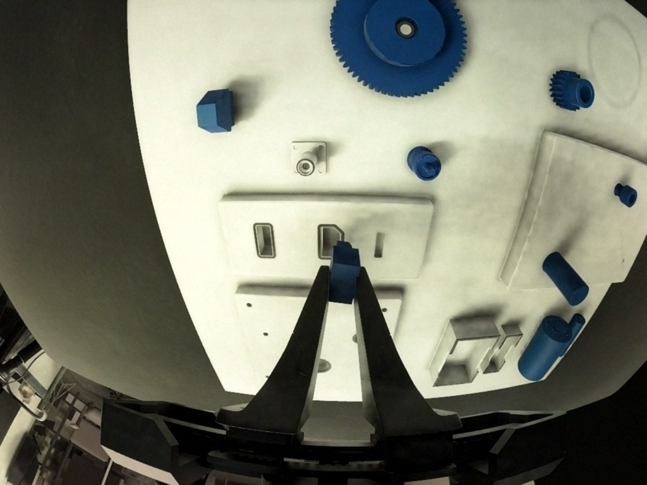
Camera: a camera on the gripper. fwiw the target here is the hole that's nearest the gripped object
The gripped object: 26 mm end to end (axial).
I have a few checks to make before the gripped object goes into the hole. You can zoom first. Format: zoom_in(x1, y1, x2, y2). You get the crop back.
zoom_in(300, 180, 420, 300)
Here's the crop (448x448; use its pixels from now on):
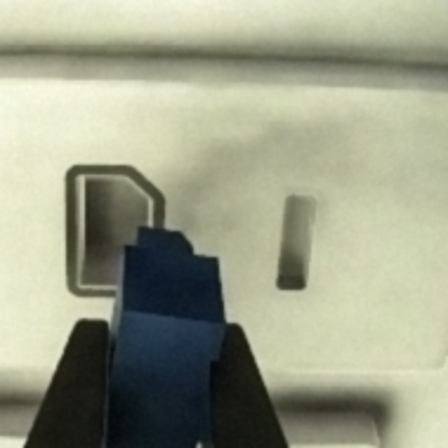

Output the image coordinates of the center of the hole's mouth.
(114, 234)

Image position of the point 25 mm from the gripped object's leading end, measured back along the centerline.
(158, 386)

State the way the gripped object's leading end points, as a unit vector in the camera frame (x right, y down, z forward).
[0.05, -0.46, 0.89]

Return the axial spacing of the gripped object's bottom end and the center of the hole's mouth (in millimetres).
10.2 mm

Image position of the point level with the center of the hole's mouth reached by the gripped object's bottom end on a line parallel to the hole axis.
(156, 243)

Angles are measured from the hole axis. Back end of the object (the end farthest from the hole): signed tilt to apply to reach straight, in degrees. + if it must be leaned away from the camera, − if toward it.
4°

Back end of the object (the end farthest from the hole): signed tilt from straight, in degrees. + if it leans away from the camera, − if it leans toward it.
-4°

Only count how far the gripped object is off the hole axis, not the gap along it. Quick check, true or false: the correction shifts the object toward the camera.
True

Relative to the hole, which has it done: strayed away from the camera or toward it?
away
